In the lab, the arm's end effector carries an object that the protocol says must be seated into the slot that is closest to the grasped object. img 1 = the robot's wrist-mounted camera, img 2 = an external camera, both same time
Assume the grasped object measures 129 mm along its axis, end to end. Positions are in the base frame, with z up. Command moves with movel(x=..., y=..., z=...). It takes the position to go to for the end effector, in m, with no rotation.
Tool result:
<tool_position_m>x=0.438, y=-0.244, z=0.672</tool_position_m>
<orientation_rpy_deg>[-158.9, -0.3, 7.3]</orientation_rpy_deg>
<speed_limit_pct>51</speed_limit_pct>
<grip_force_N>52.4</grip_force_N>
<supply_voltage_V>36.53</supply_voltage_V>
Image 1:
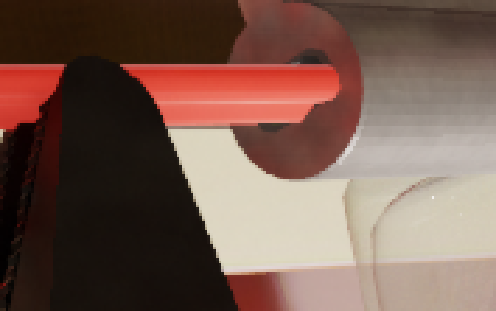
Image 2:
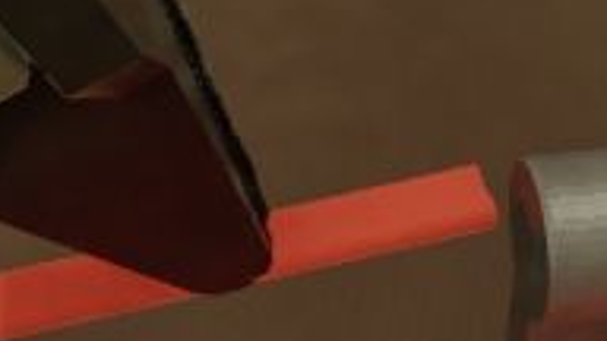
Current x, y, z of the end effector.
x=0.438, y=-0.244, z=0.672
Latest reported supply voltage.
36.53 V
